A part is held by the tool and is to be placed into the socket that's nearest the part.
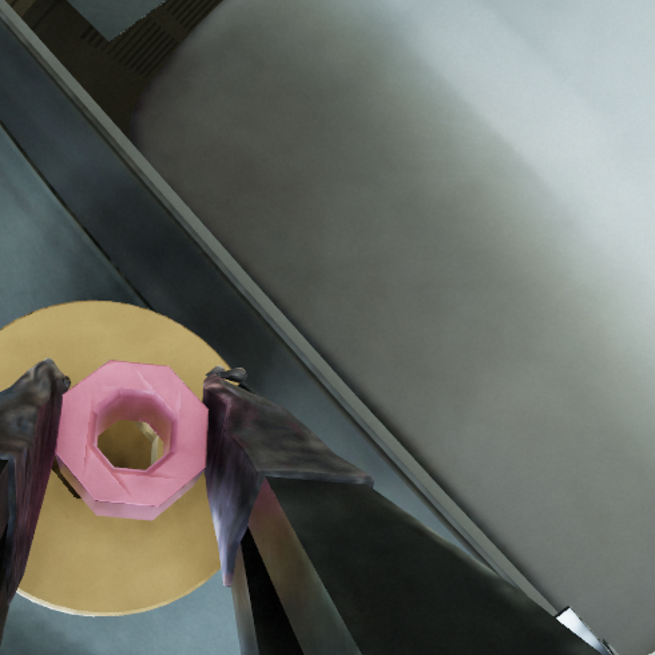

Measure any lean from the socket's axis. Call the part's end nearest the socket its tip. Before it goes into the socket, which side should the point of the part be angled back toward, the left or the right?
It should be angled back toward the left.
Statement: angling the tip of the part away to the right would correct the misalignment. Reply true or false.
false
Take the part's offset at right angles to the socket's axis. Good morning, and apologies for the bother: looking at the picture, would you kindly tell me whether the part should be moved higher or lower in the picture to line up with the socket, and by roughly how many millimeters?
Higher, by 7.4 mm
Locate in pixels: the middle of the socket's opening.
[103, 447]
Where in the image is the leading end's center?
[129, 453]
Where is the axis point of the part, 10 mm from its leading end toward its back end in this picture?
[132, 436]
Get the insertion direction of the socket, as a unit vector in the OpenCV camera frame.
[-0.23, 0.50, 0.84]
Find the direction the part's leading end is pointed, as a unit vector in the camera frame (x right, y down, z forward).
[-0.14, 0.49, 0.86]
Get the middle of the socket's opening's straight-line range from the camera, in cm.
12.5 cm
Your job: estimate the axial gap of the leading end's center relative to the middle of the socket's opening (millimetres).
24.5 mm
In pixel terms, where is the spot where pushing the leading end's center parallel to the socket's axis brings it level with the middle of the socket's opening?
[112, 486]
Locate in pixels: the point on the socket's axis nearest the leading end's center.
[118, 407]
